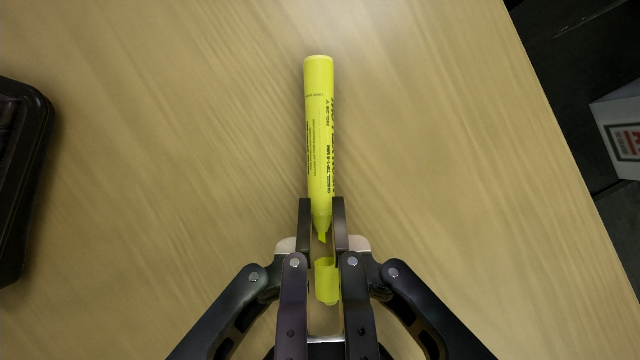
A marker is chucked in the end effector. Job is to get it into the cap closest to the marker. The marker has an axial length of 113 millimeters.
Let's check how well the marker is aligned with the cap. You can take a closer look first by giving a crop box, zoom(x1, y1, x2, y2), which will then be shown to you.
zoom(280, 180, 390, 290)
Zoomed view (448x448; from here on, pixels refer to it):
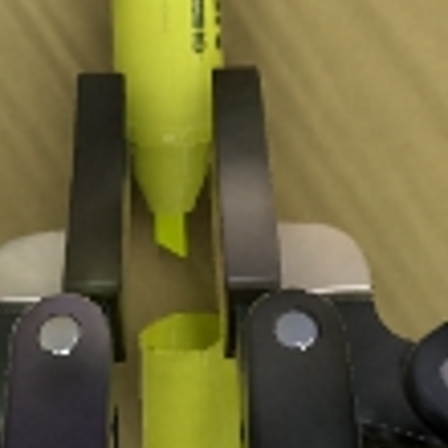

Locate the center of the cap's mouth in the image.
(185, 332)

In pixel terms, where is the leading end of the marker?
(178, 254)

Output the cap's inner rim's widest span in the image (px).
82 px

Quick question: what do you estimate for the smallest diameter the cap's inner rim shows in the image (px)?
37 px

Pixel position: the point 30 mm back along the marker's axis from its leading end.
(174, 69)

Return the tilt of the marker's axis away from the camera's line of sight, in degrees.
69 degrees

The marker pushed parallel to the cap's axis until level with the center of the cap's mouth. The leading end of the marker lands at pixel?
(187, 327)

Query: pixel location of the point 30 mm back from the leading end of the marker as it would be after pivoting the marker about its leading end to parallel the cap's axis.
(154, 70)

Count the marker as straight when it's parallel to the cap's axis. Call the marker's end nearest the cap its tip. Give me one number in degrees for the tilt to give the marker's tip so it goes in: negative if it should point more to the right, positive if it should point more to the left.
-6°

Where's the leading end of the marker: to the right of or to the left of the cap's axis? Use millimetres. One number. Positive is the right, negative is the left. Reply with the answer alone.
0

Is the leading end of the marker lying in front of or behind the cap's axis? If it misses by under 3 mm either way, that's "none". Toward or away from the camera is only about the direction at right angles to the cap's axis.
none
